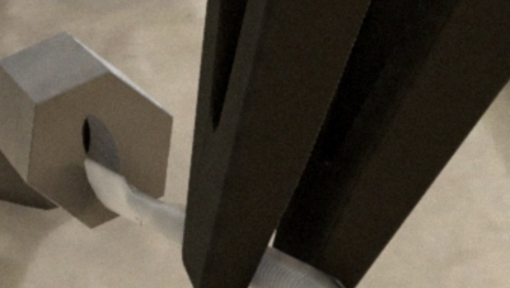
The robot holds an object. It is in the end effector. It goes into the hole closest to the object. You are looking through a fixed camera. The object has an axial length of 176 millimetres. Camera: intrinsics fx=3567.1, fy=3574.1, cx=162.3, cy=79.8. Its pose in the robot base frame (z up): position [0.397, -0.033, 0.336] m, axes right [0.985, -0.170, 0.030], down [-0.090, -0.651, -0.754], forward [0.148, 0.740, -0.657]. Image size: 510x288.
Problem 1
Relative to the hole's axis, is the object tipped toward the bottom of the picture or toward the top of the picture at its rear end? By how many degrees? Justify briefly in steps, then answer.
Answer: Leading end at (91, 179)
50 mm back along its center line: (167, 219)
If it were straight, that would be at (158, 254)
The difference has a component of 35.0 px toward the top of the picture
At about 9.61 px/mm, that's 35.0 / 9.61 = 3.6 mm
Its rear end leans asin(3.6 / 50) = 4° that way, so its leading end points toward the bottom of the picture
Answer: Up, 4 degrees
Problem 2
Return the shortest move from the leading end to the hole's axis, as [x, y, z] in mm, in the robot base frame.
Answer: [1.4, 1.8, 2.8]
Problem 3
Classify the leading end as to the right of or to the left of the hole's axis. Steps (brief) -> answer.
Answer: Leading end at (91, 179), hole at (100, 150)
Gap along the axis ≈ 0.2 mm
Pushed straight in, it lands at (90, 179)
Its miss has a component of 10.2 px to the left
Scale that way ≈ 8.5 px/mm
Offset = 10.2 / 8.5 = 1.2 mm
Answer: Left
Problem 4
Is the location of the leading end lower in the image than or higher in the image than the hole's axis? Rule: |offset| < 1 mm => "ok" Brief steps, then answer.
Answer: Leading end at (91, 179), hole at (100, 150)
Gap along the axis ≈ 0.2 mm
Pushed straight in, it lands at (90, 179)
Its miss has a component of 29.1 px toward the bottom of the picture
Scale that way ≈ 8.5 px/mm
Offset = 29.1 / 8.5 = 3.4 mm
Answer: Lower
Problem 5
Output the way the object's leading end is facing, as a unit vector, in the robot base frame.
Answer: [-0.02, 0.79, -0.61]
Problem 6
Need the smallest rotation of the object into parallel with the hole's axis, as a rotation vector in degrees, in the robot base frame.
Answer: [4, -1, -1]
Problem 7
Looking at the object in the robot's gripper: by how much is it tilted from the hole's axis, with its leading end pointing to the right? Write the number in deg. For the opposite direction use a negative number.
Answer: -1
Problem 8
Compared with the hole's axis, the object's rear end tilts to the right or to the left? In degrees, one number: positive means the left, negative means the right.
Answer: -1
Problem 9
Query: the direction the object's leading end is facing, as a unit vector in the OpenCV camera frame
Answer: [-0.18, -0.05, 0.98]
